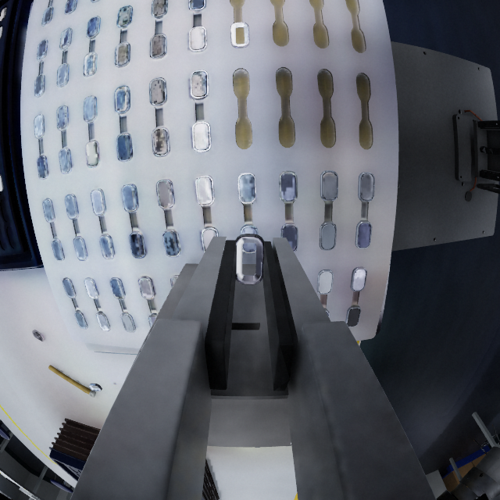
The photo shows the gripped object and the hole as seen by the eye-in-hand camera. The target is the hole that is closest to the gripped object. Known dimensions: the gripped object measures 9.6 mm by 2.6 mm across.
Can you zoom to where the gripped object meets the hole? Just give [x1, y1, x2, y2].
[170, 190, 320, 340]
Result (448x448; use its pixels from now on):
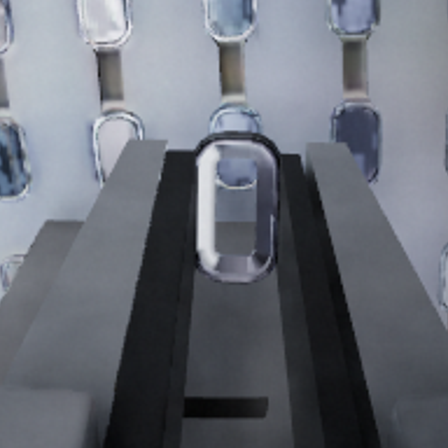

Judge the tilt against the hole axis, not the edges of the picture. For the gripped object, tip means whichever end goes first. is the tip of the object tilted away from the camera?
no

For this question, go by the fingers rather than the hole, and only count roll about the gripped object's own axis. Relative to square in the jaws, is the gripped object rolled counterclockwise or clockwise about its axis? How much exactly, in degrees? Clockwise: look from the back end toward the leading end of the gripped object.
1° clockwise
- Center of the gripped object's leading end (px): (234, 283)
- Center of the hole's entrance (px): (220, 407)
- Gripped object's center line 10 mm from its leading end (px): (236, 189)
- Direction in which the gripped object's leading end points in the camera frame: [-0.02, 0.98, 0.19]
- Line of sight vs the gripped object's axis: 71°
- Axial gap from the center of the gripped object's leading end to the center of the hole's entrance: 16.4 mm
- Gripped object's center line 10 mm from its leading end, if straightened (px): (234, 193)
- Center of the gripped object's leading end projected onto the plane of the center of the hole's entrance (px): (234, 408)
